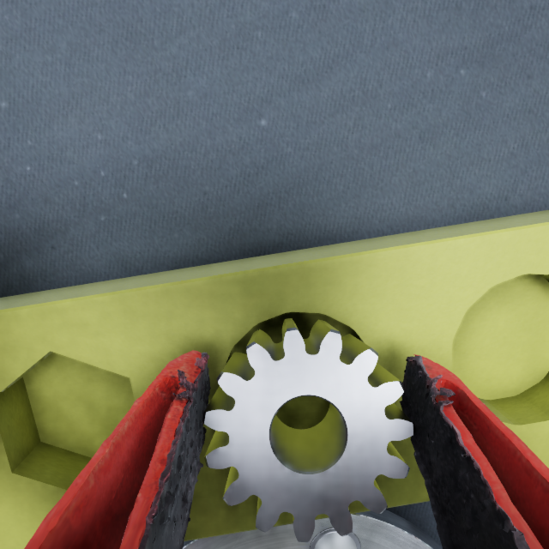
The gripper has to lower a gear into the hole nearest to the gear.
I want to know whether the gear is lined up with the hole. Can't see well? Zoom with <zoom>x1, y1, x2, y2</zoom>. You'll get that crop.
<zoom>150, 240, 450, 540</zoom>
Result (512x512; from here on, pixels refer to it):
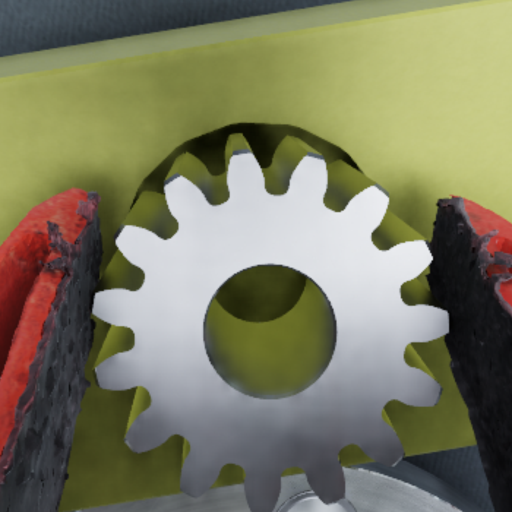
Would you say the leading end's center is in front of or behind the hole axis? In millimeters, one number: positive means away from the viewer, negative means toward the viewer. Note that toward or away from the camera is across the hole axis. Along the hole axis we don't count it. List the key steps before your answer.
Leading end at [257, 271], hole at [256, 253]
Gap along the axis ≈ 5.2 mm
Pushed straight in, it lands at [254, 256]
Its miss has a component of 3.0 px away from the viewer
Scale that way ≈ 5.9 px/mm
Offset = 3.0 / 5.9 = 0.5 mm
=> 0.5
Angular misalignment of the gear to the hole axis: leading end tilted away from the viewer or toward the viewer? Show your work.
Leading end at [257, 271]
20 mm back along its center line: [266, 315]
If it were straight, that would be at [272, 346]
The difference has a component of 29.4 px toward the viewer
At about 7.41 px/mm, that's 29.4 / 7.41 = 4.0 mm
Its tail end leans asin(4.0 / 20) = 12° that way, so its leading end points away from the viewer
=> Away
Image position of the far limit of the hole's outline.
[281, 374]
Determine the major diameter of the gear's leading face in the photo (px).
280 px
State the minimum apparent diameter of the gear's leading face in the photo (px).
275 px
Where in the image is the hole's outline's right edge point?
[389, 225]
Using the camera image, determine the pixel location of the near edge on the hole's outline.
[229, 124]
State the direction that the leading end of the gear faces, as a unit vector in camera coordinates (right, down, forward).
[0.01, 0.03, 1.00]
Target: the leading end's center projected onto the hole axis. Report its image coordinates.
[259, 268]
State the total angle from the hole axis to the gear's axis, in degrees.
11°
